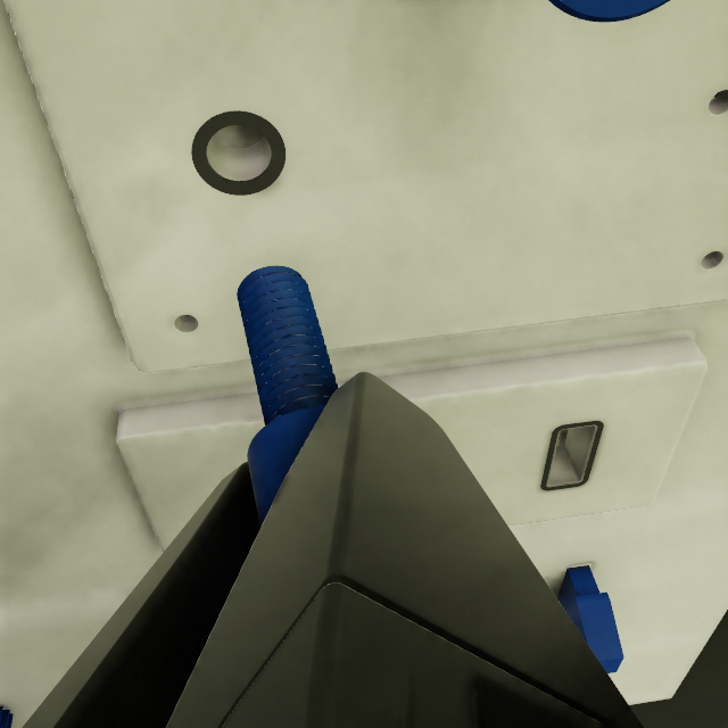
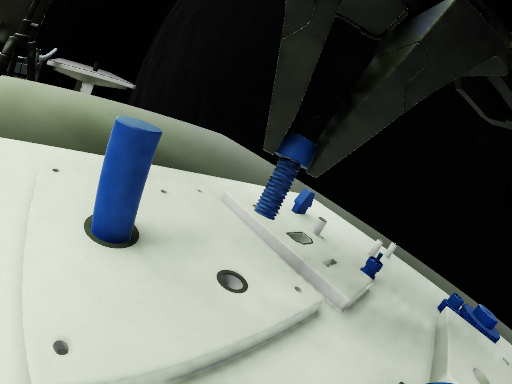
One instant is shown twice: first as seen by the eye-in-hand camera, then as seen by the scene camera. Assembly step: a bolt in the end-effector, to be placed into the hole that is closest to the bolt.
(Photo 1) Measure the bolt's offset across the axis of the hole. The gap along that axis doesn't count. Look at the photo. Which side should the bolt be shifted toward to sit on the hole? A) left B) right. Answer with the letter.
A
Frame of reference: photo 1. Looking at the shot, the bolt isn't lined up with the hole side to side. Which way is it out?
Right
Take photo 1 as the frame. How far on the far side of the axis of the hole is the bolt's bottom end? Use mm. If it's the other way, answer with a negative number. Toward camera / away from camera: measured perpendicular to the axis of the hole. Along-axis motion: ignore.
+1.6
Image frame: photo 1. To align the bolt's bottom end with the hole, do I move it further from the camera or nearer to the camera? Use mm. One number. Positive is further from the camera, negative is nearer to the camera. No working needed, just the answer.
-1.6
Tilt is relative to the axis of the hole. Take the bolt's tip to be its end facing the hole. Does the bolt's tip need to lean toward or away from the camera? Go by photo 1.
It needs to lean away from the camera.
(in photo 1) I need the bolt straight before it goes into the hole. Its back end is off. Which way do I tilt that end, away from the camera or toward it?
Toward the camera.
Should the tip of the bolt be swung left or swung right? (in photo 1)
It should be swung right.
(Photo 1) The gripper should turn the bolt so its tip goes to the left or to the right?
So the tip goes to the right.
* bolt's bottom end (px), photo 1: [272, 290]
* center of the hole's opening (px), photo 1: [239, 154]
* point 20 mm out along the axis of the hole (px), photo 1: [243, 239]
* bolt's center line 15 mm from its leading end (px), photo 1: [299, 397]
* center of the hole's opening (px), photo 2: [232, 281]
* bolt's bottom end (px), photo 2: [263, 214]
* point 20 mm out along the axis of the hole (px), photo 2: [255, 238]
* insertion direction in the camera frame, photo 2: [-0.42, 0.87, 0.25]
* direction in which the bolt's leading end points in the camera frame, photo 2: [-0.45, 0.89, 0.07]
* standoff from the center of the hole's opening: 28.0 mm
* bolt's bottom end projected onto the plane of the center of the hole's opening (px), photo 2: [231, 275]
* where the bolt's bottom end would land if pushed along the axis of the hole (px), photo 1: [261, 164]
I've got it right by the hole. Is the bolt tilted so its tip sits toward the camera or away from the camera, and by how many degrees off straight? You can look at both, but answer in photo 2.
Tip toward the camera, 11°
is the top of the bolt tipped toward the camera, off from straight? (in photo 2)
no
